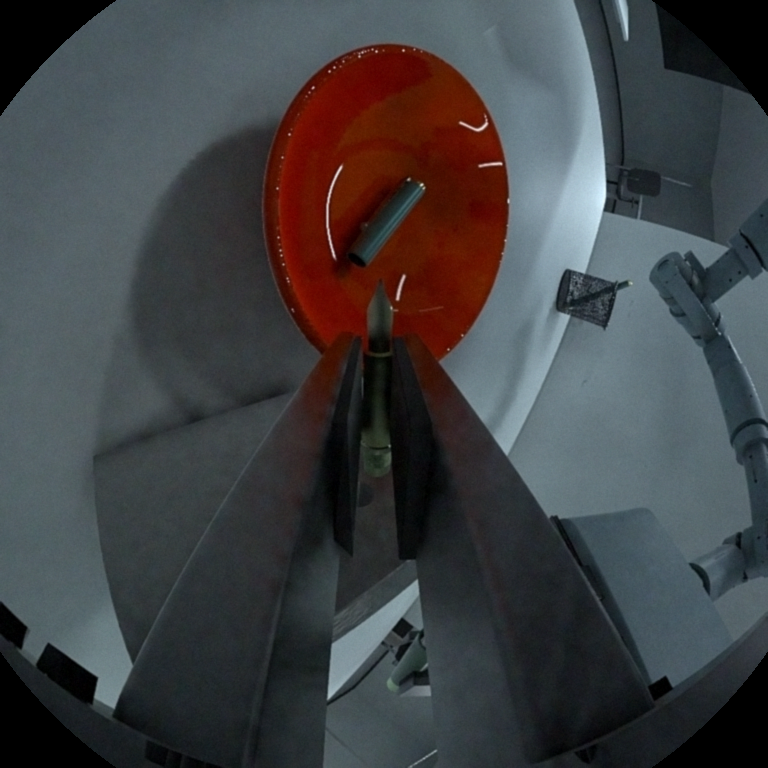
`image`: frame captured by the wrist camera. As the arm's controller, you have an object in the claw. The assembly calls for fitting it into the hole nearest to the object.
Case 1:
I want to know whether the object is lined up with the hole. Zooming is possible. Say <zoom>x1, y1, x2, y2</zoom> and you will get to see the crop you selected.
<zoom>270, 350, 460, 540</zoom>
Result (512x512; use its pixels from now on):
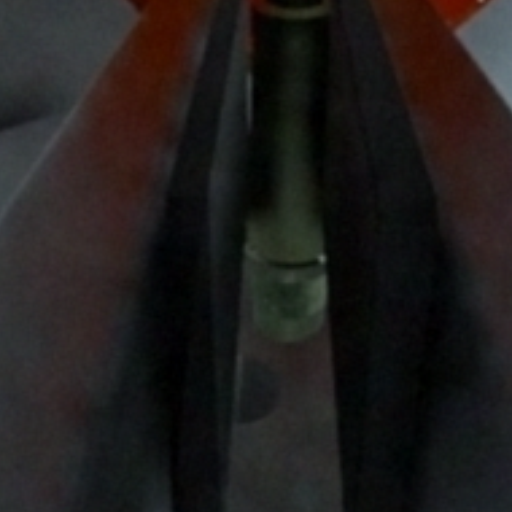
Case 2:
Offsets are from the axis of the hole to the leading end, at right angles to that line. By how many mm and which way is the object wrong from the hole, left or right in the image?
5.8 mm right
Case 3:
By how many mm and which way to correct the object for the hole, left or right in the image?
5.8 mm left
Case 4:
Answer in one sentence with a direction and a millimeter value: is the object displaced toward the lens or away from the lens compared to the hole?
It is displaced 5.0 mm away from the lens.
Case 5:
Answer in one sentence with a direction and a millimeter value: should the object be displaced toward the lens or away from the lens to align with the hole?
It should be displaced 5.0 mm toward the lens.
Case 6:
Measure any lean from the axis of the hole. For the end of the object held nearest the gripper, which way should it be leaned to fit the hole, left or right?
right
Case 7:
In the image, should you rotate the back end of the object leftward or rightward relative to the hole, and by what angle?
Rightward, 4.0°
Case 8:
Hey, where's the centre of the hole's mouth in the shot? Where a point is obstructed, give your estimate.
(234, 388)
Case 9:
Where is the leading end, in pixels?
(288, 320)
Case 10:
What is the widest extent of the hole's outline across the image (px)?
97
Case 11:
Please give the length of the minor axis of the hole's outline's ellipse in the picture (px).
68
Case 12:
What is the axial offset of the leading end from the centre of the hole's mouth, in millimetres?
7.7
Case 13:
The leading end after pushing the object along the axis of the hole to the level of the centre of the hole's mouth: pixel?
(283, 364)
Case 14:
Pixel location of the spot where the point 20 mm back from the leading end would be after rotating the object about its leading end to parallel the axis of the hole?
(303, 185)
